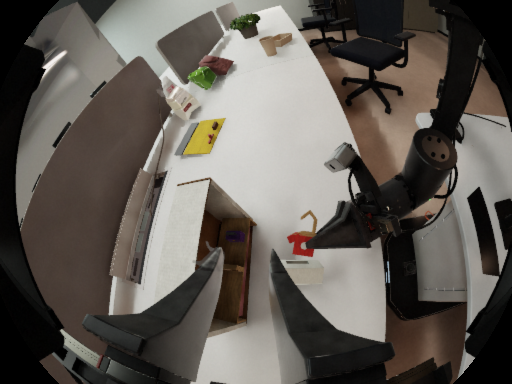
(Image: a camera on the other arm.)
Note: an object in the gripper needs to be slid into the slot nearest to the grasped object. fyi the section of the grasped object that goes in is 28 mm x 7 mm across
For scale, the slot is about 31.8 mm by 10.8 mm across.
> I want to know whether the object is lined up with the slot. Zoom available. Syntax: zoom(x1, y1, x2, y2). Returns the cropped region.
zoom(240, 180, 340, 280)
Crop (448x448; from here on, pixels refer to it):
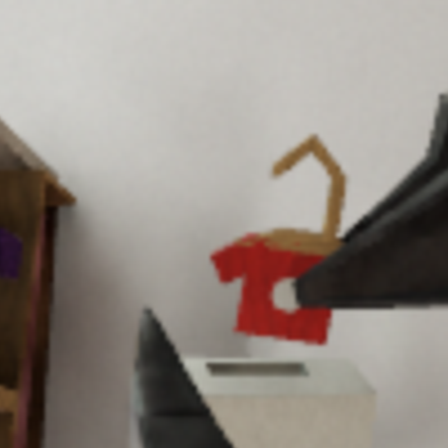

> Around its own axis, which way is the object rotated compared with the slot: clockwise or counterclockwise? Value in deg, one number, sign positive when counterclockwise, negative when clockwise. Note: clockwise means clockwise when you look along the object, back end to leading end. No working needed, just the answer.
-12

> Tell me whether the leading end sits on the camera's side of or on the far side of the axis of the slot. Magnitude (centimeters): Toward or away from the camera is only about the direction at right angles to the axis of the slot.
Unclear from this view: somewhere between 1.1 cm to the camera's side and 0.6 cm to the far side. I'd look again from closer, or from another side.

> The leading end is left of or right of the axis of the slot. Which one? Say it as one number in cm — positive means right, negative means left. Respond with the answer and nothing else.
0.6

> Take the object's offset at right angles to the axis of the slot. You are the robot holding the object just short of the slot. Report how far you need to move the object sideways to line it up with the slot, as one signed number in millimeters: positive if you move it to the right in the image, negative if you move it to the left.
-6 mm

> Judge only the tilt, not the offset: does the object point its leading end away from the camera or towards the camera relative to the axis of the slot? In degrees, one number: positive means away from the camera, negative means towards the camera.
-1

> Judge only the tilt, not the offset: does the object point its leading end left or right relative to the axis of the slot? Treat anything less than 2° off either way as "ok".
left

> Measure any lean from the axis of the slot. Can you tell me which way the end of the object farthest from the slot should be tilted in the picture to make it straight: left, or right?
Left
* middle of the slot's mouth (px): x=257, y=368
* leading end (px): x=280, y=336
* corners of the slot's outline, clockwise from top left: x=205, y=362, x=302, y=362, x=310, y=374, x=209, y=374
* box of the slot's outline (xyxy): [205, 362, 310, 374]
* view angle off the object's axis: 73°
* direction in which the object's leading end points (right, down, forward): [-0.13, 0.99, 0.00]
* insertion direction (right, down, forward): [-0.04, 1.00, 0.00]
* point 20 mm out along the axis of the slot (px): x=263, y=309
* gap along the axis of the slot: 1.4 cm
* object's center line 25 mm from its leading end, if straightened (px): x=287, y=256
